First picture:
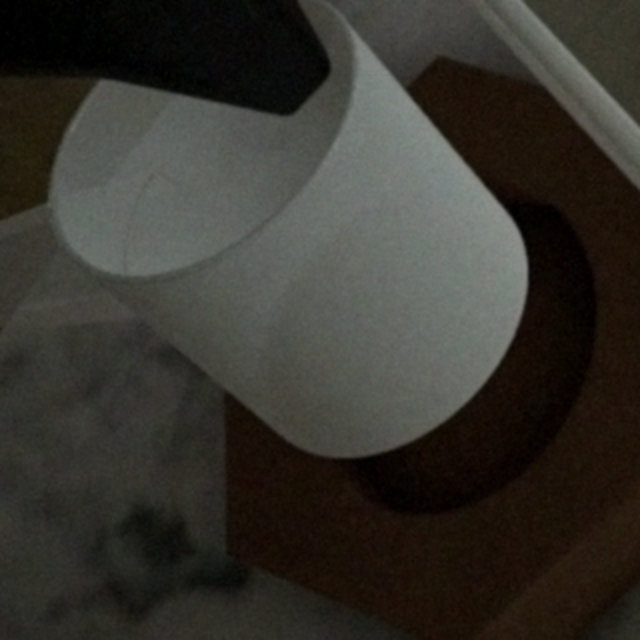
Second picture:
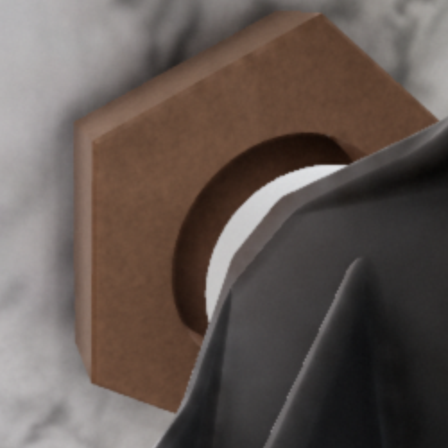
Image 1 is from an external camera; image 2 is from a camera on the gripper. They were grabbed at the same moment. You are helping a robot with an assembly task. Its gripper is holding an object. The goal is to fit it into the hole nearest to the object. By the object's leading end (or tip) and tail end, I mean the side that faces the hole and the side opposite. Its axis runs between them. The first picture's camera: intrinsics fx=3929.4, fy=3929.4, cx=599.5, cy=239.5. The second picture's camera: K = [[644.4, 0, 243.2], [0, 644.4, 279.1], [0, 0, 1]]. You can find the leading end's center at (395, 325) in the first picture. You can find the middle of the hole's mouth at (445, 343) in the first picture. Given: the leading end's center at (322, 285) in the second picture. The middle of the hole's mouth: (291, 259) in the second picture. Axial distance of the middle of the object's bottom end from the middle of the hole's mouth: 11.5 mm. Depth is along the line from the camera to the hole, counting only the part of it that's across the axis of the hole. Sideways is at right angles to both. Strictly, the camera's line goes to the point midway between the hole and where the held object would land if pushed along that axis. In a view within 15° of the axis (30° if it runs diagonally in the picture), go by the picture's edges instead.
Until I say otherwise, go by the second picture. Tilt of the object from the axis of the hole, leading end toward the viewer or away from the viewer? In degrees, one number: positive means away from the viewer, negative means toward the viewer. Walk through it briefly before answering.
Leading end at (322, 285)
10 mm back along its center line: (342, 299)
If it were straight, that would be at (351, 308)
The difference has a component of 10.8 px toward the viewer
At about 4.52 px/mm, that's 10.8 / 4.52 = 2.4 mm
Its tail end leans asin(2.4 / 10) = 14° that way, so its leading end points away from the viewer
Answer: 14
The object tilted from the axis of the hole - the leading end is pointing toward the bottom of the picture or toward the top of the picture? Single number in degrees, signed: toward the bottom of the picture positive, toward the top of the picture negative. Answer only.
1
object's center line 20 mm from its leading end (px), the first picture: (317, 248)
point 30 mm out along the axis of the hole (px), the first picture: (319, 278)
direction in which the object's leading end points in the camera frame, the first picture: [0.49, 0.53, 0.70]
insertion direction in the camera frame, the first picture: [0.53, 0.31, 0.79]
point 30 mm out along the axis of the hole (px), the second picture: (379, 326)
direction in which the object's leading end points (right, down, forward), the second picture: [-0.23, -0.23, 0.94]
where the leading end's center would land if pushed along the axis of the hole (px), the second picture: (292, 263)
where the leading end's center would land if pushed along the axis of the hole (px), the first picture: (442, 349)
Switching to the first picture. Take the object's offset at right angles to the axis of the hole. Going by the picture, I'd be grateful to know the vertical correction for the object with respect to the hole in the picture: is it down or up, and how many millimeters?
Up, 0.9 mm
